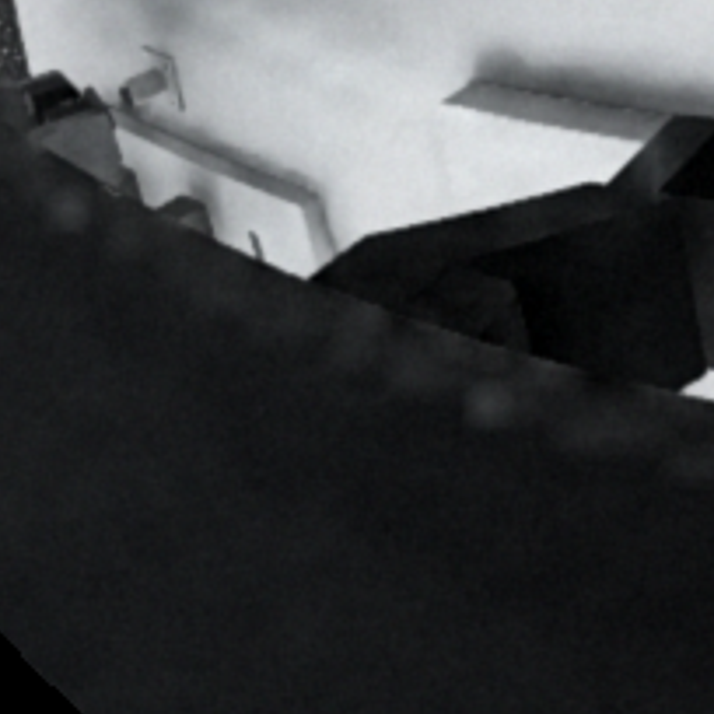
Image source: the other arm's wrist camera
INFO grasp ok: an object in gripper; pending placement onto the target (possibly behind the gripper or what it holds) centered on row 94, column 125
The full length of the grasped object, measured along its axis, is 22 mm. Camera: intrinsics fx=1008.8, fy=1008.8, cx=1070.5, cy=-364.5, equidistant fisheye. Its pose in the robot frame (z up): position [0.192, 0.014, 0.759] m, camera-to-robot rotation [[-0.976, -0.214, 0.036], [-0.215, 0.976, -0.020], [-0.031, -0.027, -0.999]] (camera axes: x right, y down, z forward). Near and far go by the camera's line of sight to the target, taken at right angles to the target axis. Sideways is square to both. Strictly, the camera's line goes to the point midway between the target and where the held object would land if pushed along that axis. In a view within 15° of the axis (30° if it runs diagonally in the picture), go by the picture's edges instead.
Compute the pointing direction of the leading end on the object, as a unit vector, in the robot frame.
[-0.17, -0.29, -0.94]
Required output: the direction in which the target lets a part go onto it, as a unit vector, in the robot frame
[0.00, 0.00, -1.00]
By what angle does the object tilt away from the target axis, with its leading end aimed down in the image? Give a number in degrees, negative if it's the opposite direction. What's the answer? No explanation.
-7
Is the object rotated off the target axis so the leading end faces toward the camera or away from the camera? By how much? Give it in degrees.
Toward, 18°
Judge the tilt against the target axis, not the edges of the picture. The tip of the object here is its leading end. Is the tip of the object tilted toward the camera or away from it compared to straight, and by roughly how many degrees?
Toward the camera, 18°
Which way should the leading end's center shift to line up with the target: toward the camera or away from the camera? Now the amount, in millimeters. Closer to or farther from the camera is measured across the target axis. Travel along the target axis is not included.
Unclear from this view: somewhere between 4.0 mm toward and 7.0 mm away. A closer look or another angle would help.
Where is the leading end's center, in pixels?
(102, 107)
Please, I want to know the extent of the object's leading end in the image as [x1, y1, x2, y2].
[89, 84, 116, 130]
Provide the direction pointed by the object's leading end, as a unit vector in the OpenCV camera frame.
[0.26, -0.22, 0.94]
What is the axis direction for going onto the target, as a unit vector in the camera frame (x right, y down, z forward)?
[0.03, 0.03, 1.00]
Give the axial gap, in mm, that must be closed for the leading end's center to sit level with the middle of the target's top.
11.1 mm
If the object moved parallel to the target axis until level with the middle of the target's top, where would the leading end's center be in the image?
(129, 96)
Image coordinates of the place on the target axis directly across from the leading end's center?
(99, 105)
